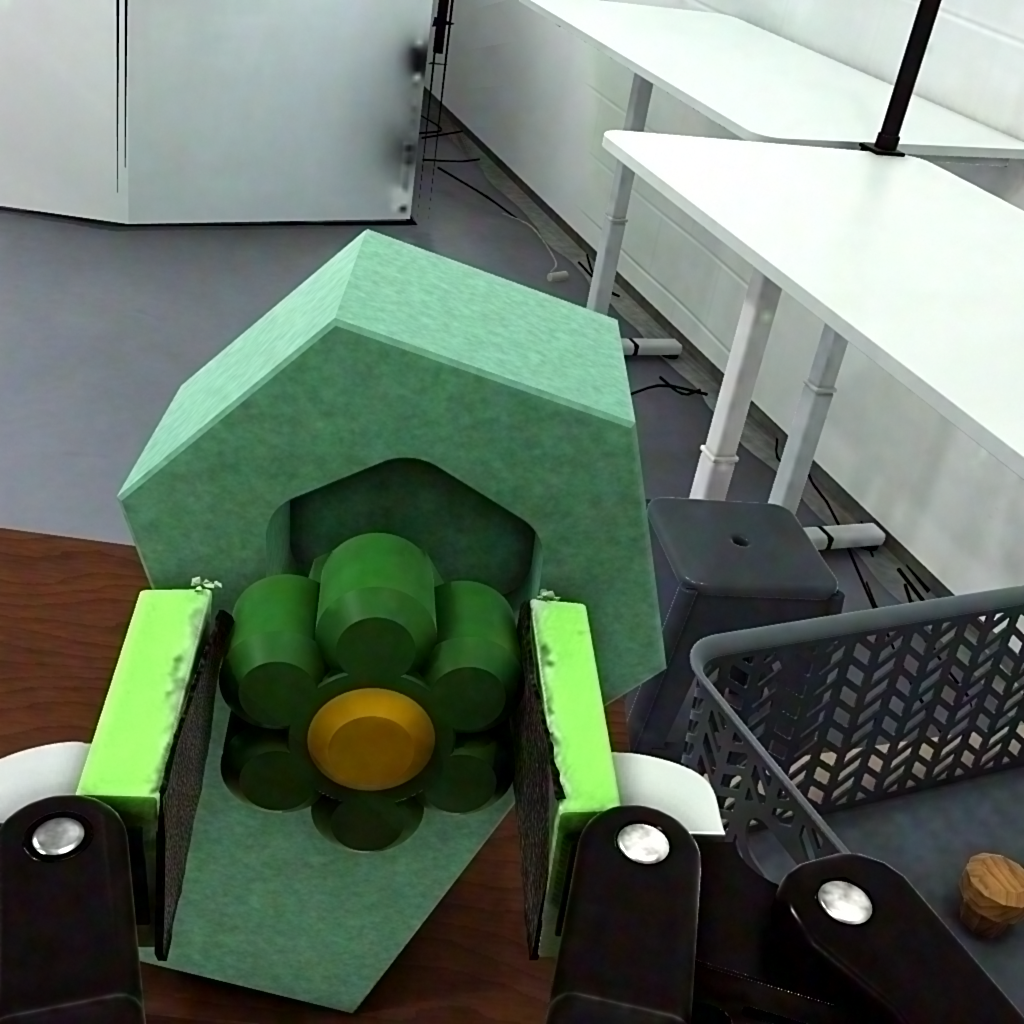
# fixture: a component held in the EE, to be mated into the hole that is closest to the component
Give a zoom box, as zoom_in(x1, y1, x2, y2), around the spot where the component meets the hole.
zoom_in(110, 350, 650, 890)
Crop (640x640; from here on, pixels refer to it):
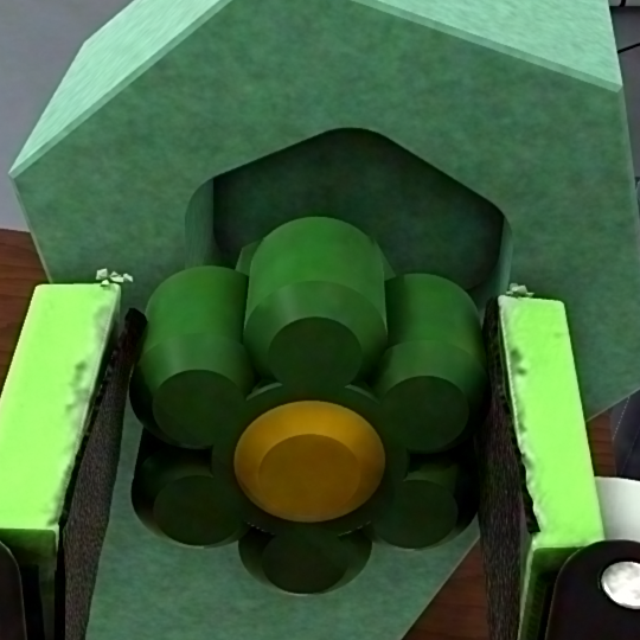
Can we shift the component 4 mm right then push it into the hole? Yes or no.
No. Tilt the component's back end 4.7° left and 4.6° to the far side, pivoting on its leading end. Then make that move, and guide it straight in.
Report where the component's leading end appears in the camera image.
x=314, y=297
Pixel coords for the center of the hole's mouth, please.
x=346, y=282
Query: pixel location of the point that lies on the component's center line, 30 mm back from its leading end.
x=310, y=450
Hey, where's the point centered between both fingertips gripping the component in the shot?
x=313, y=356
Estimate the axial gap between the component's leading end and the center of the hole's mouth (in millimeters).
3 mm
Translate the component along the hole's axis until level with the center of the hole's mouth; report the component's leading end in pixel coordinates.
x=316, y=283
